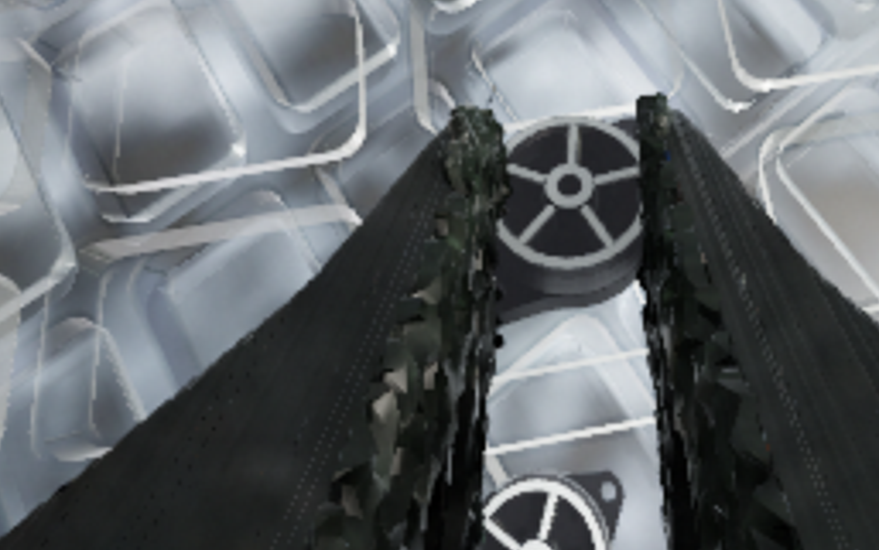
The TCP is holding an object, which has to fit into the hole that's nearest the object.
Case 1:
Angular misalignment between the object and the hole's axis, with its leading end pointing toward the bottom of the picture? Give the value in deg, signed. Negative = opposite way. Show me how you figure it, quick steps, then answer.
Leading end at (571, 220)
10 mm back along its center line: (568, 166)
If it were straight, that would be at (568, 204)
The difference has a component of 39.3 px toward the top of the picture
At about 10.5 px/mm, that's 39.3 / 10.5 = 3.7 mm
Its top leans asin(3.7 / 10) = 22° that way, so its leading end points toward the bottom of the picture
Answer: +22

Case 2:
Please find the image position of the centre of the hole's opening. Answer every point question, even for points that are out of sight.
(574, 258)

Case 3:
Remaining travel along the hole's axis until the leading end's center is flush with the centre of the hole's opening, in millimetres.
Unclear from nearly end-on: about 21 to 37 mm. A look from the side would help.

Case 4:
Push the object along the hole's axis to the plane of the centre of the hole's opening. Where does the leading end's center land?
(576, 258)
